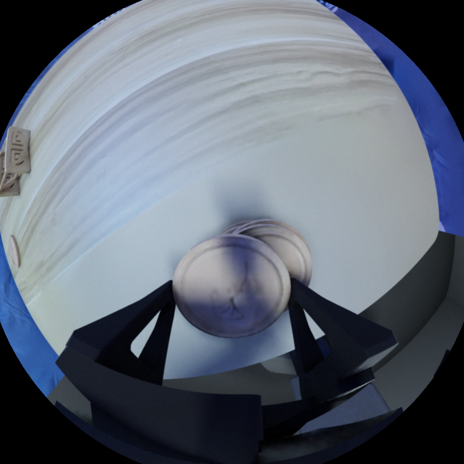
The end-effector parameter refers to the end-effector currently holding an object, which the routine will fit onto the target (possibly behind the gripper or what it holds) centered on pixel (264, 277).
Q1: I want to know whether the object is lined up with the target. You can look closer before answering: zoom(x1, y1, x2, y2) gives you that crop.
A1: zoom(120, 100, 390, 370)
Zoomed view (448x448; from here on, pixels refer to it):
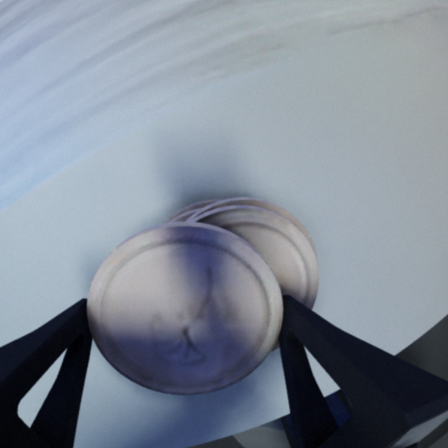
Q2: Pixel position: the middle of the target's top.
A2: (239, 294)
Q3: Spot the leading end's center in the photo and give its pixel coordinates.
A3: (184, 314)
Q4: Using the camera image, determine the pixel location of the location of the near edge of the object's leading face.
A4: (162, 222)
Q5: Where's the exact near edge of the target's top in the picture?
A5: (224, 209)
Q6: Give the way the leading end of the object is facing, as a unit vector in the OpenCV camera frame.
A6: [0.01, -0.17, 0.99]
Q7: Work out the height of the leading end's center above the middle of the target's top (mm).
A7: 11
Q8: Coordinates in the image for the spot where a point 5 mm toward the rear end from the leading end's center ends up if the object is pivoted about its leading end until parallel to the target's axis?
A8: (184, 320)
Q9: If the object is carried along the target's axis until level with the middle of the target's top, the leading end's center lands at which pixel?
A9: (184, 303)
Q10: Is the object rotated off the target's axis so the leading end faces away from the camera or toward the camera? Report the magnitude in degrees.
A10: 0.2 degrees away
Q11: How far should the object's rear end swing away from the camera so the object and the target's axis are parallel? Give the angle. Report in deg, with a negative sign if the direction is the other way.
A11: +0.2
